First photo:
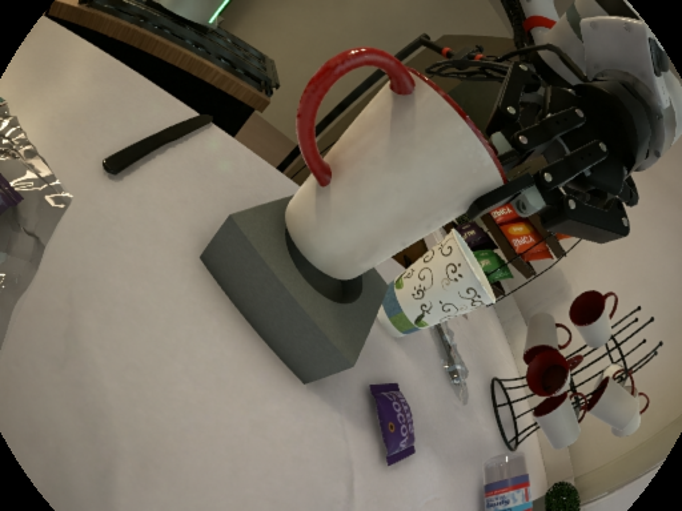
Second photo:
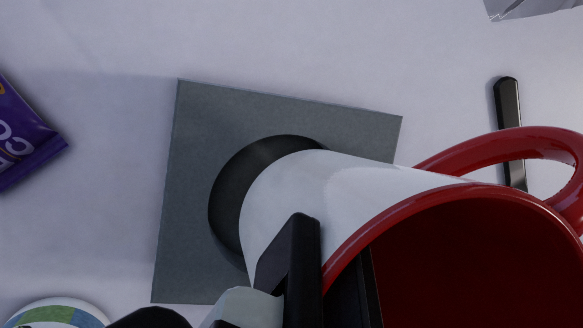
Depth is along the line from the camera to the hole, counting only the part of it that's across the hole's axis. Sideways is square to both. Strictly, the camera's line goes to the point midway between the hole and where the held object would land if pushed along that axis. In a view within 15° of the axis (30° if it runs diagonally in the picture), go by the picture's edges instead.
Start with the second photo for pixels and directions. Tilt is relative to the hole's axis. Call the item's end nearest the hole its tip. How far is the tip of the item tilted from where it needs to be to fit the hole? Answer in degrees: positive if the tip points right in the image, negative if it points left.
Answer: -2°

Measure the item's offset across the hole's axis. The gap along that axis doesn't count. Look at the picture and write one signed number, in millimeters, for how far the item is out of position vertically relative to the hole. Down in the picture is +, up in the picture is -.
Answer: +4 mm

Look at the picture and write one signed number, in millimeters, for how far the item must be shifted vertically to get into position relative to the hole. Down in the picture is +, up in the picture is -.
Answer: -4 mm

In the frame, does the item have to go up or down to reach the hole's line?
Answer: It has to go up in the frame.

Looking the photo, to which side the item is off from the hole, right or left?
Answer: Right

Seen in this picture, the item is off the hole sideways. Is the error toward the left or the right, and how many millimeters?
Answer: Toward the right, 10 mm

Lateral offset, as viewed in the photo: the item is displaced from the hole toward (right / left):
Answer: Right
